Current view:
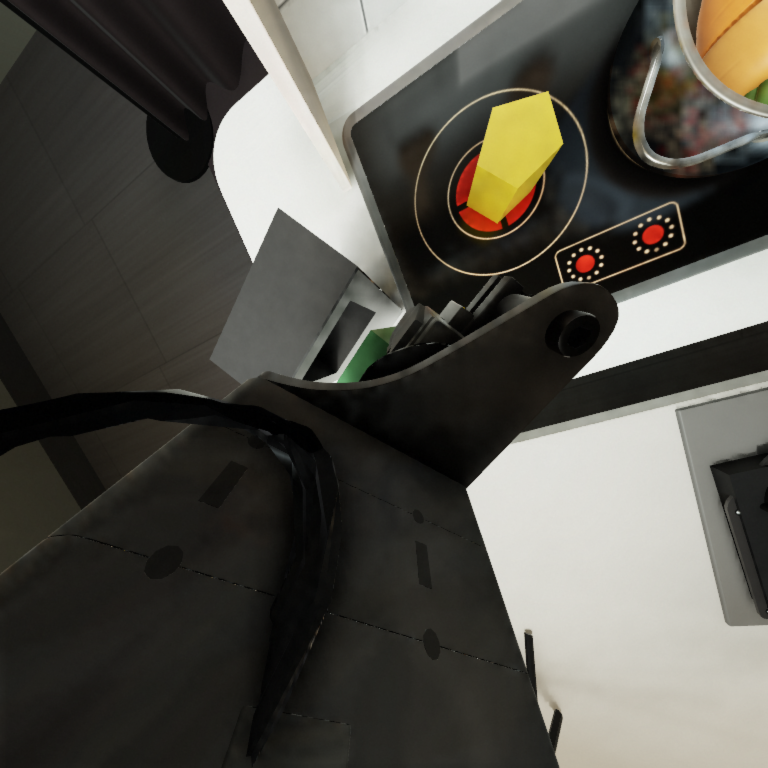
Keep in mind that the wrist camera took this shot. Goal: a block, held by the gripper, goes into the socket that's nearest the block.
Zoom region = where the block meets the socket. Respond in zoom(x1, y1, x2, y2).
zoom(220, 240, 400, 420)
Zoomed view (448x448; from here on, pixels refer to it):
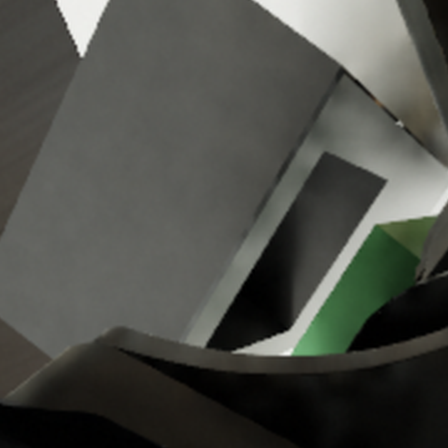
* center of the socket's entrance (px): [302, 261]
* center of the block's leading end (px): [354, 303]
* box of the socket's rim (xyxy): [192, 150, 388, 367]
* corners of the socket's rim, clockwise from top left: [324, 150], [388, 180], [289, 330], [192, 367]
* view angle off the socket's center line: 74 degrees
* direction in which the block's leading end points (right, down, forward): [-0.78, -0.63, 0.06]
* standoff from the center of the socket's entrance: 13.2 mm
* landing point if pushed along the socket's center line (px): [296, 259]

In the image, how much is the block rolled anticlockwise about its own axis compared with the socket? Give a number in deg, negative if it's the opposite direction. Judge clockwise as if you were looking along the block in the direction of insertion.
7

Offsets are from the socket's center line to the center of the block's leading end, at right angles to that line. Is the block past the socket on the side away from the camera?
No

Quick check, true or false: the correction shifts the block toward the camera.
False

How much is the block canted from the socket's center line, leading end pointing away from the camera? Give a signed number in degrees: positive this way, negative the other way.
1

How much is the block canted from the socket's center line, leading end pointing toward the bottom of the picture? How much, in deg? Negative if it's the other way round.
-2

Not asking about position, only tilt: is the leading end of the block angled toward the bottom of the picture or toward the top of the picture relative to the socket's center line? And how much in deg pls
2 degrees up

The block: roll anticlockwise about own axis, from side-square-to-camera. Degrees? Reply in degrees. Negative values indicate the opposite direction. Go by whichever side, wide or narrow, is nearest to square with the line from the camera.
22
